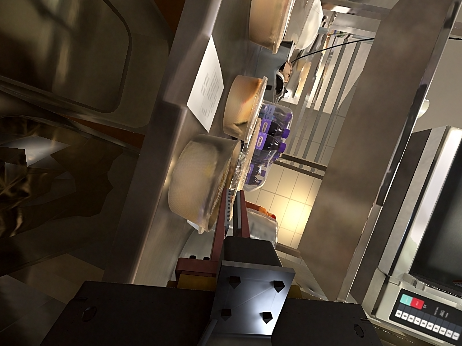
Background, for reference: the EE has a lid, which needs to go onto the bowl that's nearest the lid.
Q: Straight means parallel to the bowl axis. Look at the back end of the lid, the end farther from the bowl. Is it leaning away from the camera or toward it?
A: Toward it
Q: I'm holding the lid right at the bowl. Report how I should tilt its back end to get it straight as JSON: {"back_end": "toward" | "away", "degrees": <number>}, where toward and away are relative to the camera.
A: {"back_end": "away", "degrees": 2}
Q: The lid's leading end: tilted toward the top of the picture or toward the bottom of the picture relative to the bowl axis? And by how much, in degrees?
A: Down, 1°
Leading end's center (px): [241, 169]
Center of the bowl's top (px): [226, 185]
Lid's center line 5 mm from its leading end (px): [245, 170]
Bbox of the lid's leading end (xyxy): [224, 116, 257, 220]
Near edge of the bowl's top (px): [218, 187]
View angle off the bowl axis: 84°
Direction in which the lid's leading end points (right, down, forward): [-0.95, -0.29, 0.14]
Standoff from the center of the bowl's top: 1.55 cm
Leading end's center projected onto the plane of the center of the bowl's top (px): [231, 166]
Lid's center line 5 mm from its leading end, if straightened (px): [245, 170]
